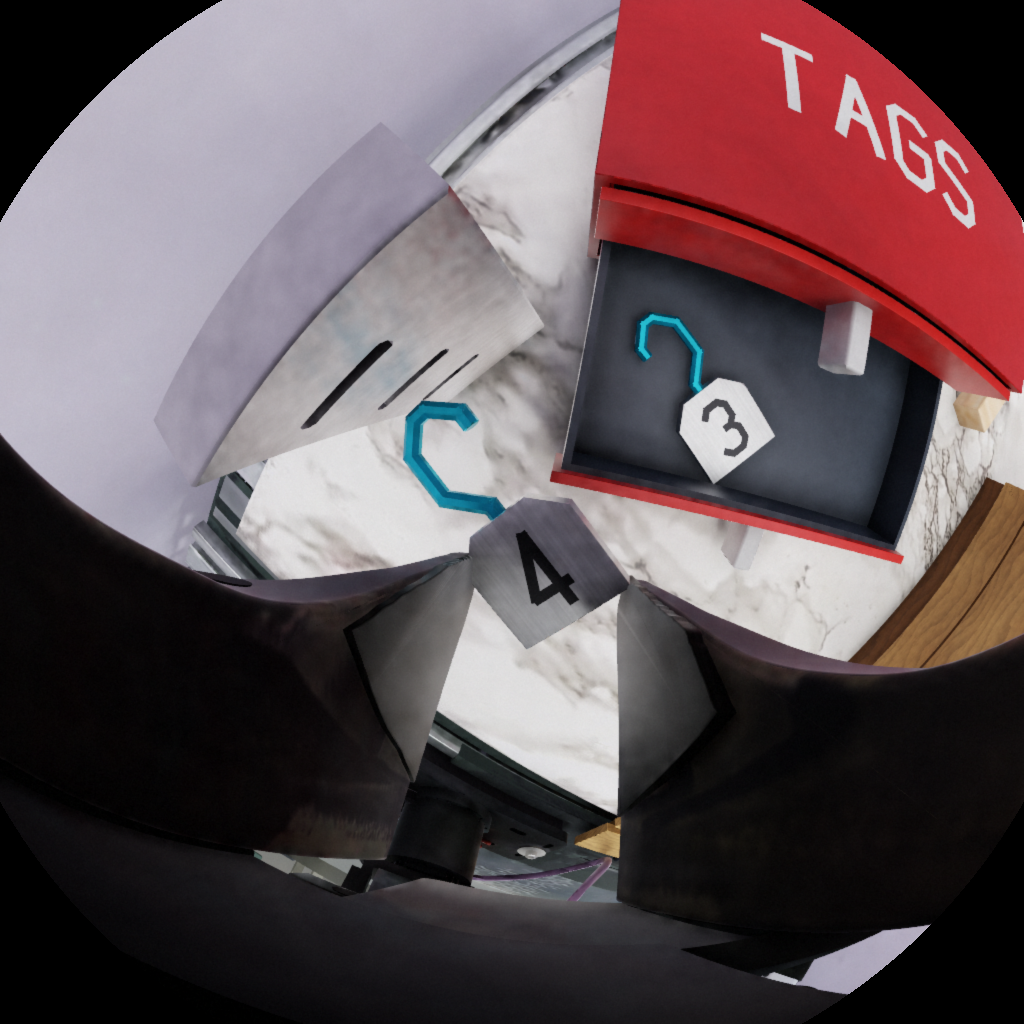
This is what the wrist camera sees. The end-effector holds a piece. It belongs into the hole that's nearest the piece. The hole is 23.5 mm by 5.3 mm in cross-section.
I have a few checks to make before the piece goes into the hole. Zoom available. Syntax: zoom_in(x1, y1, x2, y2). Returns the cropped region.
zoom_in(190, 260, 650, 720)
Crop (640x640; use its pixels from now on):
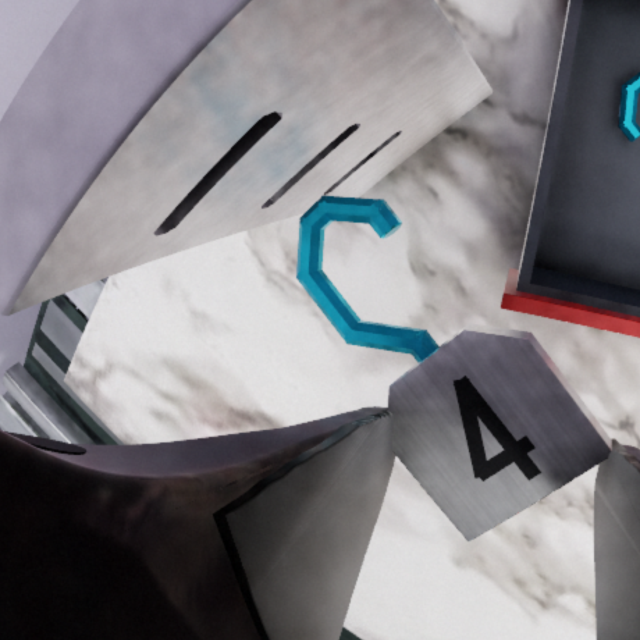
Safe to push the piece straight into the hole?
Not yet. Swing the piece's tail end 8° farther from the camera, pivoting on its leading end. Move the piece 3.8 mm right and 6.8 mm closer to the camera. Then guide it straight in.
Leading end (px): (313, 206)
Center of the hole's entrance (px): (309, 166)
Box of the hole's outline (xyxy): [257, 122, 363, 209]
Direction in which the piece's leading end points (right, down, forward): [-0.62, -0.79, -0.05]
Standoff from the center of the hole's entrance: 5.0 mm
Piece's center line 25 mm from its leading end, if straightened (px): (394, 310)
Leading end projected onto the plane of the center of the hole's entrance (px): (297, 186)
